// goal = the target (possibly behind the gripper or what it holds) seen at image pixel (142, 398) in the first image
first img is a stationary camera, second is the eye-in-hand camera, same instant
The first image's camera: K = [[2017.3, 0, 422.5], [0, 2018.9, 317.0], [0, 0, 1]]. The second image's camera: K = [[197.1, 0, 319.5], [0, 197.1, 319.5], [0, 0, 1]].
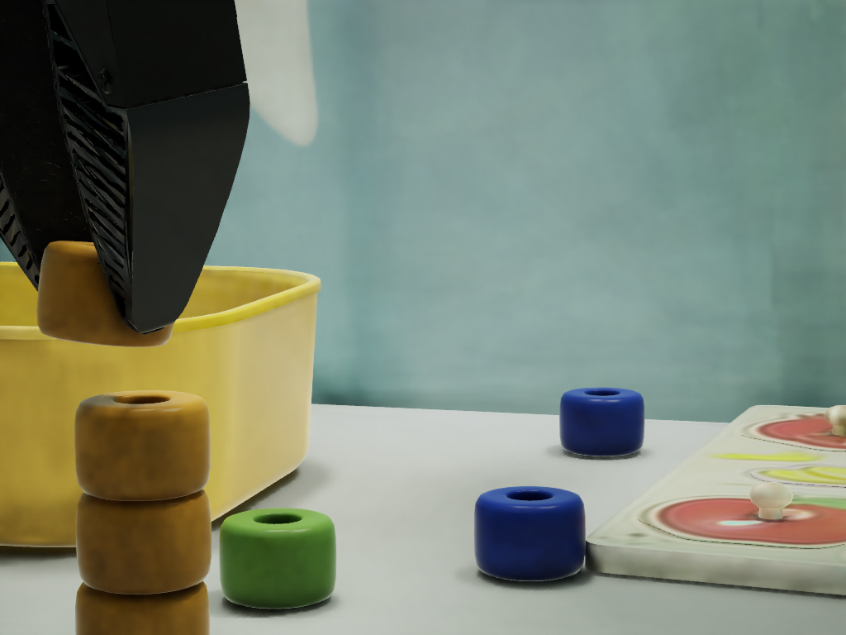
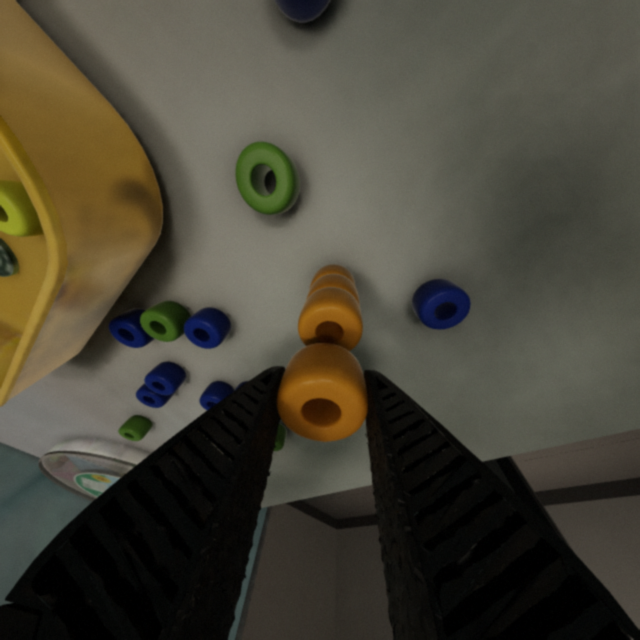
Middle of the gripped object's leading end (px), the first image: [103, 339]
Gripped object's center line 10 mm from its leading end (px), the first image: [108, 291]
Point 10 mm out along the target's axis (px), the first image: [141, 351]
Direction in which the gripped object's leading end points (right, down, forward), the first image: [-0.11, 0.99, 0.07]
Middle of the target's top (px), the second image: [329, 333]
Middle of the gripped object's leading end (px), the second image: [324, 371]
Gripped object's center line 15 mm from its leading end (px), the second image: [322, 402]
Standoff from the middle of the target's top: 13 mm
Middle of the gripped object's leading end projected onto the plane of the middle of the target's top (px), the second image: [326, 349]
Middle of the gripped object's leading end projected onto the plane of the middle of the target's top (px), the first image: [105, 402]

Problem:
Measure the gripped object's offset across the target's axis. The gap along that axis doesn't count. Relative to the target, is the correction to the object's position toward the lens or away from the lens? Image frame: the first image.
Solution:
Away from the lens

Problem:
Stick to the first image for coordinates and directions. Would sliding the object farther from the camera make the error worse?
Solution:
No

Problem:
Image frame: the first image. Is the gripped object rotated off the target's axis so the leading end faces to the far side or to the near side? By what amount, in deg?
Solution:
Near side, 2°

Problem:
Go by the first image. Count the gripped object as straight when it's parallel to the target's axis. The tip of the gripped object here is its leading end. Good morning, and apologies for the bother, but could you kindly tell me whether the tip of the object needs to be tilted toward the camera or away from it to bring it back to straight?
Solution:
Away

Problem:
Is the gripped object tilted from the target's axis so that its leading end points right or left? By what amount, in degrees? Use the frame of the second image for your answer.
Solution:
Left, 1°

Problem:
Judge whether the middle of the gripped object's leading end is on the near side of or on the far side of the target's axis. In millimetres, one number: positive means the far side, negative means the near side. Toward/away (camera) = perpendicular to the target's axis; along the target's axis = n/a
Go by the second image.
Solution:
+8

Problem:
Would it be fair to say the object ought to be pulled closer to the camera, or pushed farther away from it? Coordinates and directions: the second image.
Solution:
pulled
